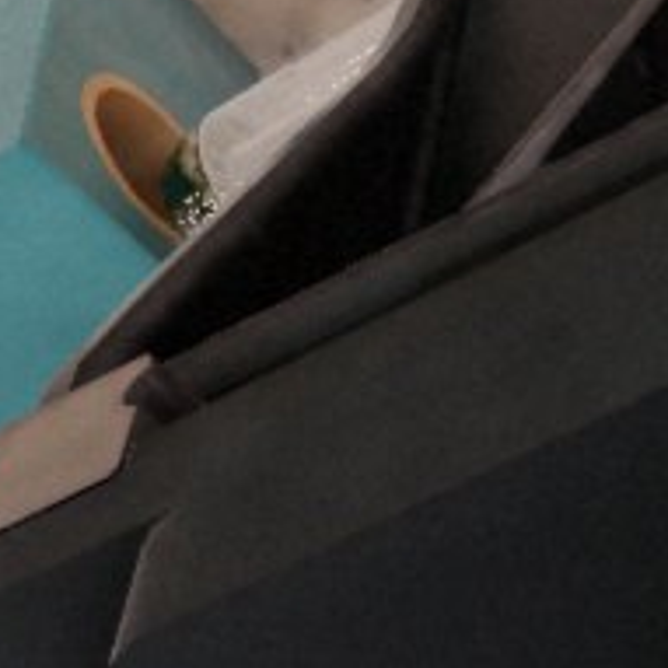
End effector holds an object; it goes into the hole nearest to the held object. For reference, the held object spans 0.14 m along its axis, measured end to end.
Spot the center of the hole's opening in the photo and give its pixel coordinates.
[159, 166]

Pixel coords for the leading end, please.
[199, 217]

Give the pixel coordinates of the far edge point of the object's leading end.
[228, 197]

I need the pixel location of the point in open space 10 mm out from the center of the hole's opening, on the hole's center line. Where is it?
[252, 105]

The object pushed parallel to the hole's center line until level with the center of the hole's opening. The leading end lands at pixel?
[176, 232]

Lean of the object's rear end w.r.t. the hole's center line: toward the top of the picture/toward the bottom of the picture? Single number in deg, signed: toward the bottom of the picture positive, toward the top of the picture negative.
2

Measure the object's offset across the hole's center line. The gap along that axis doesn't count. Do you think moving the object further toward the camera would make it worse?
Yes

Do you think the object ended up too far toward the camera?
Yes

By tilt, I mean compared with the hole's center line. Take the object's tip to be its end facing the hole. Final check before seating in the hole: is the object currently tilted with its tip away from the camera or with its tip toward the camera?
It is tilted with its tip 6° away from the camera.

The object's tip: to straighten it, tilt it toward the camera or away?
Toward, by 6°.
